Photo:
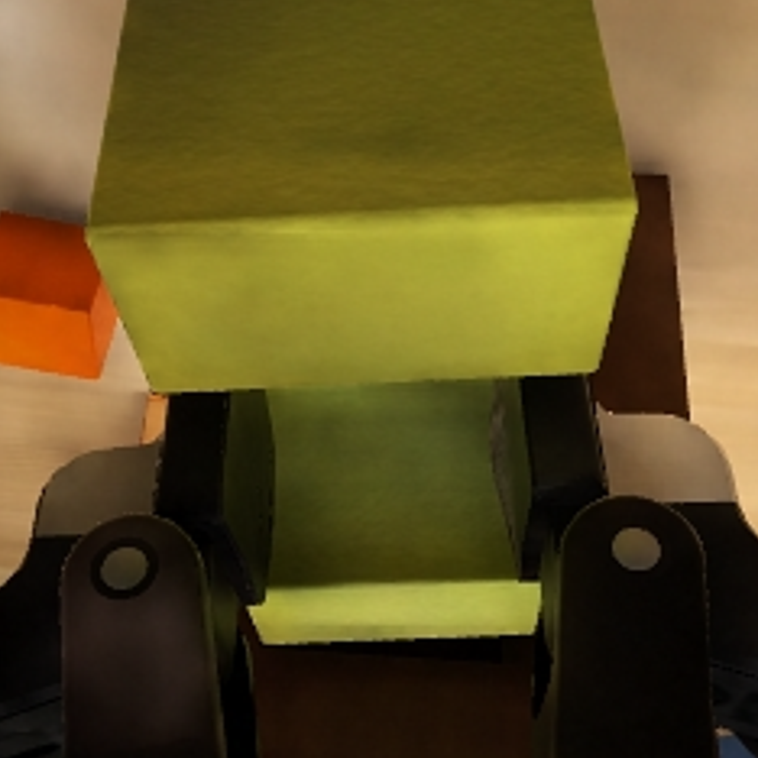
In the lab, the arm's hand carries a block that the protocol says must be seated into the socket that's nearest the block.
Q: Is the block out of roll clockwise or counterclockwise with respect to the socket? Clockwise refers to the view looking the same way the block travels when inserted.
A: Counterclockwise
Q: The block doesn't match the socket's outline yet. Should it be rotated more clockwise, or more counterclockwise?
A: It should be rotated more clockwise.
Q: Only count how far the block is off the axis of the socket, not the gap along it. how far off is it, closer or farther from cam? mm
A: closer, 2 mm
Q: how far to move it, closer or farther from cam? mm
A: farther, 2 mm
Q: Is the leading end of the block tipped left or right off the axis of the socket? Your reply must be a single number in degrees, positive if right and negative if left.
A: 0
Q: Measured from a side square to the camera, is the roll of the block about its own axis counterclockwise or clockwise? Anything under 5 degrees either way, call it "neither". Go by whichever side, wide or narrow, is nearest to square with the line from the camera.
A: neither
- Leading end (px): (394, 520)
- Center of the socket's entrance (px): (395, 538)
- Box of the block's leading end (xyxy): [262, 408, 535, 647]
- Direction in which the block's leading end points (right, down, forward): [0.06, 0.49, 0.87]
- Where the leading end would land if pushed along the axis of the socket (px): (396, 550)
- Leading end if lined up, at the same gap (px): (393, 508)
